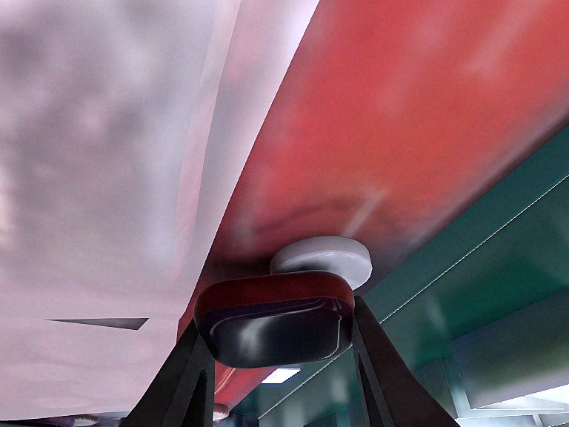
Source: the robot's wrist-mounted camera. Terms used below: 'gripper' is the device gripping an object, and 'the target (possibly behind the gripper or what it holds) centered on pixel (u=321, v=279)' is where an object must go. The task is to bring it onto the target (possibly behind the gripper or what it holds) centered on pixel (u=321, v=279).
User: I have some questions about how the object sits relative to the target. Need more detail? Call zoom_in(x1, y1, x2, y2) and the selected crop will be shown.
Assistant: zoom_in(80, 77, 430, 427)
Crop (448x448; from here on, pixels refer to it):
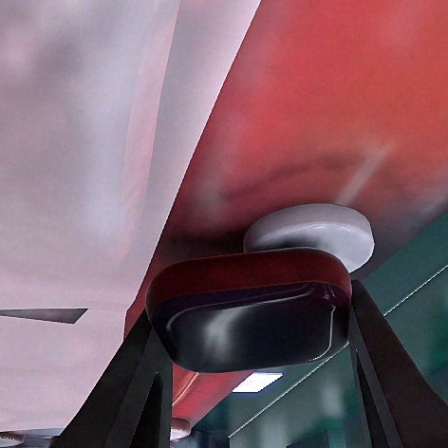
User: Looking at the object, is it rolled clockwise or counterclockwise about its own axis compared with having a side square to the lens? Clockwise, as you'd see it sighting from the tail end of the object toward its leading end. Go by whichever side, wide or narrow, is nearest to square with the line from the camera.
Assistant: Counterclockwise
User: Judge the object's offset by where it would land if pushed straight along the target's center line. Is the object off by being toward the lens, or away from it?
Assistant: Away from the lens, 6 mm.
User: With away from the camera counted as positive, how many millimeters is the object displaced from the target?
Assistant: 6 mm
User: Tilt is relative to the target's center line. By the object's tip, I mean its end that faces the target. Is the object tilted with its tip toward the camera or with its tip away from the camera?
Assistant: It's tilted 7° with its tip away from the camera.
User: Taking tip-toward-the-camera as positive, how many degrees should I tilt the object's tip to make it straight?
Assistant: 7 degrees
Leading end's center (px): [251, 291]
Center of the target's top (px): [309, 258]
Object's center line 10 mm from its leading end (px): [254, 331]
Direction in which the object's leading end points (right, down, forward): [-0.07, -0.73, 0.69]
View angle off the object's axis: 60 deg
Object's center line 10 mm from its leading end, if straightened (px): [254, 333]
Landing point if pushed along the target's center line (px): [250, 275]
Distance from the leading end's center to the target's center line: 15 mm
